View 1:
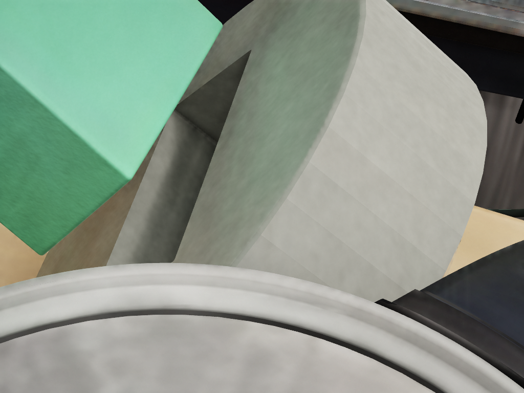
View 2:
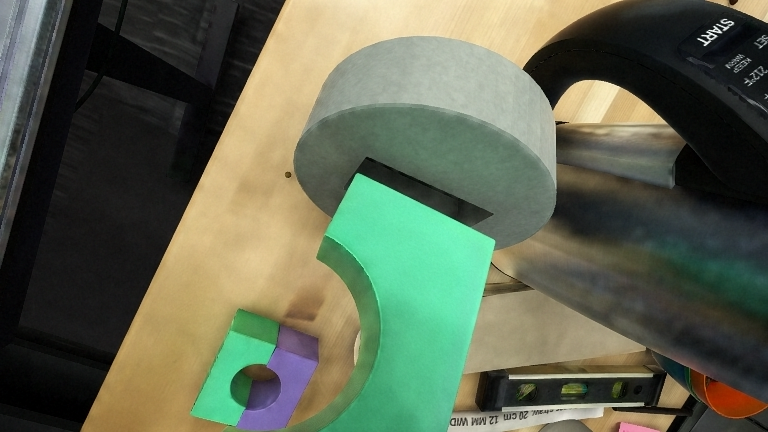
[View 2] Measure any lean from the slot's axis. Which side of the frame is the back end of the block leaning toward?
Left
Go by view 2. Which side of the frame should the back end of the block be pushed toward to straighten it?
Right
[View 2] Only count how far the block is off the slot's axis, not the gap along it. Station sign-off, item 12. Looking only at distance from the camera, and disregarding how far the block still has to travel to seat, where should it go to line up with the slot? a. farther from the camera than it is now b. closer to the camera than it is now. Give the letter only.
a
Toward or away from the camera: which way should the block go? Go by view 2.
Away from the camera
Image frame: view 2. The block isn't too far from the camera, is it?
No, it isn't.
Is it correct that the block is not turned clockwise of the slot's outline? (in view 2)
Yes
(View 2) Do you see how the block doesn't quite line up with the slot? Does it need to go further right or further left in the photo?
It needs to go further left.
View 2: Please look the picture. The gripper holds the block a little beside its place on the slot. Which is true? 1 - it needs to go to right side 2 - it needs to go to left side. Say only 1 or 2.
2
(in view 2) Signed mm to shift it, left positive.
1.3 mm
